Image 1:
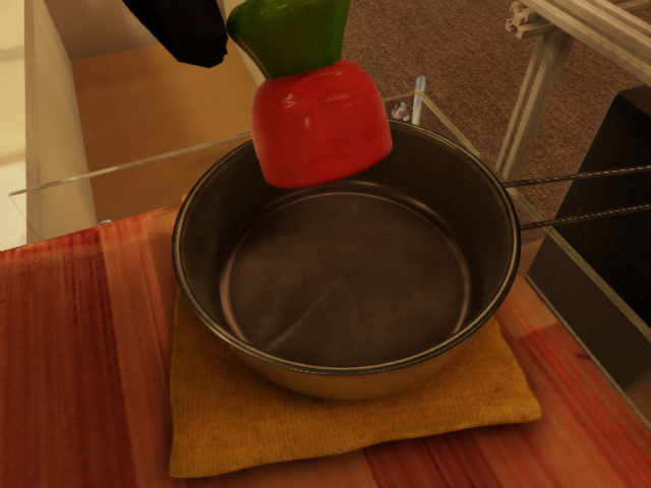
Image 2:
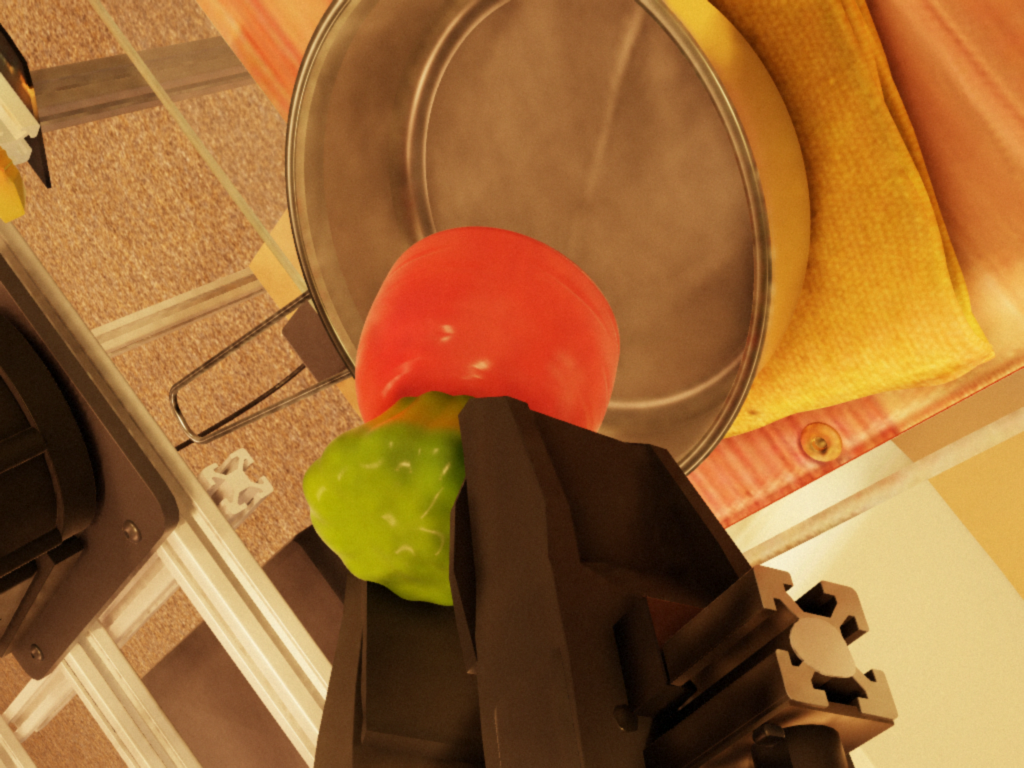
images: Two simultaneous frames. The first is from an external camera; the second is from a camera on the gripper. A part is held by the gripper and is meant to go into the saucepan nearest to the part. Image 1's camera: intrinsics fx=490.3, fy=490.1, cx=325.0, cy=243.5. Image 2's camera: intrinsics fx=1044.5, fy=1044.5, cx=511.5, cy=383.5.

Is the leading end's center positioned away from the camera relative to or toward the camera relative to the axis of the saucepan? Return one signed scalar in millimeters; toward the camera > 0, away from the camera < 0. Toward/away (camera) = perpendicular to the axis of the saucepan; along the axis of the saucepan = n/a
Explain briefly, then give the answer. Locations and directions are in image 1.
Image 1: leading end at (326, 162), saucepan at (344, 215)
Image 2: leading end at (500, 326), saucepan at (497, 249)
Let g be the gap along the axis, d the offset away from image 1's camera, and s the offset to the right in image 1
s ≈ -4.9 mm
In image 1 it looks 14.7 mm out along the axis: 0.69 g + 0.72 d + 0.02 s = 14.7
In image 2 it looks 10.6 mm across the axis (down is positive): 0.99 d - 0.13 s = 10.6
Solving: g = 10.9 mm, d = 10.1 mm
So: -10.1
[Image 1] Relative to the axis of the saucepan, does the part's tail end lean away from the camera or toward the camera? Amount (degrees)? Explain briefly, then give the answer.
If it were straight, the part would be seen about 50° from end-on
It's seen about 74° from end-on
Its tail end leans 74 - 50 = 24° away from the camera, so its leading end points toward the camera
So: 24° away
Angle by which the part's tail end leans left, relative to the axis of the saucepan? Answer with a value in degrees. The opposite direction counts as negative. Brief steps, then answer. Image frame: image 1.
Leading end at (326, 162)
30 mm back along its center line: (297, 51)
If it were straight, that would be at (325, 63)
The difference has a component of 30.5 px left
At about 4.11 px/mm, that's 30.5 / 4.11 = 7.4 mm
Its tail end leans asin(7.4 / 30) = 14° that way, so its leading end points right
So: +14
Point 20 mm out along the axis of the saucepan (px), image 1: (345, 161)
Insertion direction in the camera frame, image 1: [0.01, 0.65, 0.76]
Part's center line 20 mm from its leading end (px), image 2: (469, 415)
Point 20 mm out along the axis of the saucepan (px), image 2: (417, 289)
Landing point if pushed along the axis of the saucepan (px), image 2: (541, 302)
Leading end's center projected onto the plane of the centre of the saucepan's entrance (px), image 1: (327, 191)
